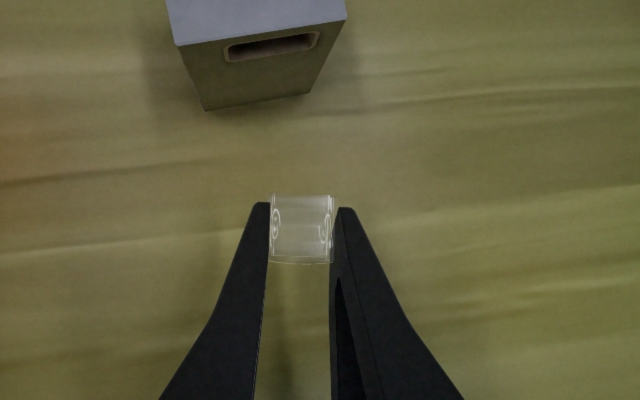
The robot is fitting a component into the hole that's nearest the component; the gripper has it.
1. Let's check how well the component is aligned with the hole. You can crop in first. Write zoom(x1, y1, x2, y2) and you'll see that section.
zoom(120, 20, 440, 340)
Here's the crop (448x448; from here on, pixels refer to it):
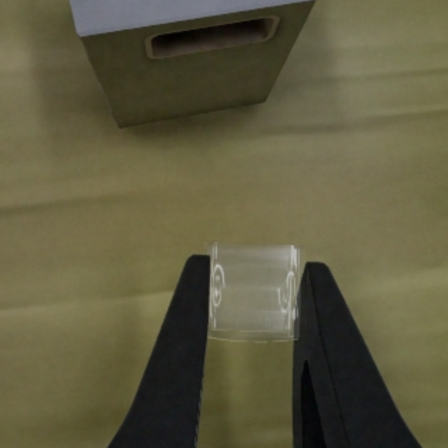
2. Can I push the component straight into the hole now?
No. Tilt the component's rear end 13.6° right and 9.5° farther from the camera, pivoting on its leading end. Then slide it straight in.
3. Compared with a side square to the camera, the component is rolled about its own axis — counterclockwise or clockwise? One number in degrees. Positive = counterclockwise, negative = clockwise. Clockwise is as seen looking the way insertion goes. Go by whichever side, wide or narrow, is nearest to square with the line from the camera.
-4.6
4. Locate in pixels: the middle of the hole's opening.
(212, 38)
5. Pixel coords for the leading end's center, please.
(254, 246)
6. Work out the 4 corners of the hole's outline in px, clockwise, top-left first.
(150, 36), (275, 16), (266, 39), (153, 58)
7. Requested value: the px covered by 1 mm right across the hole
5.9
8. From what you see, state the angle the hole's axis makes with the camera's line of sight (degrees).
72.0°
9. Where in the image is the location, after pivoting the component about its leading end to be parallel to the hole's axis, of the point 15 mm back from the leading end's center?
(272, 333)
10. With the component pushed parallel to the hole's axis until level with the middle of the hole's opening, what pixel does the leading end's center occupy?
(210, 40)
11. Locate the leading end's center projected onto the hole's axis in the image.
(256, 245)
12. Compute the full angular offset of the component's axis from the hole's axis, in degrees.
16.5°
